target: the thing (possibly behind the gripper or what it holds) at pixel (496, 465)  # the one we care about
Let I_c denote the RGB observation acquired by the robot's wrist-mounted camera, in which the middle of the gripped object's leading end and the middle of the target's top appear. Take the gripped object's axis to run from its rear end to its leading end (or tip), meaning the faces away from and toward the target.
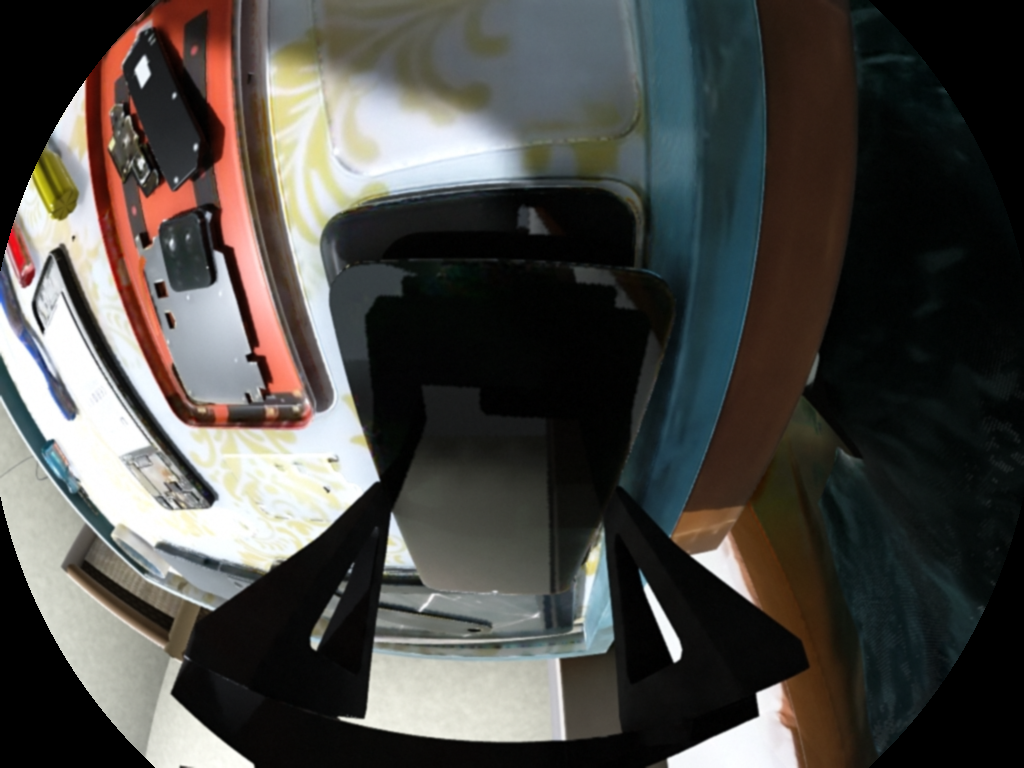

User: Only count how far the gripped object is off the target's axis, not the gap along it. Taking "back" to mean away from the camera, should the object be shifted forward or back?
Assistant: forward

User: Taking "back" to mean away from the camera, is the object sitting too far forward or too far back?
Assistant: too far back

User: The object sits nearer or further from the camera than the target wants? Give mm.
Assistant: Further, 11.7 mm.

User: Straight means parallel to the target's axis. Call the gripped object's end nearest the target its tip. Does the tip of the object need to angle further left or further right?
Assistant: Further left

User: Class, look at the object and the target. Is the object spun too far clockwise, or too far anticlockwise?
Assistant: clockwise

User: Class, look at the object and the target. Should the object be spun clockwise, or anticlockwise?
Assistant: anticlockwise

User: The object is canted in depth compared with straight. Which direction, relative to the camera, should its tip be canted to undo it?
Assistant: Away from the camera
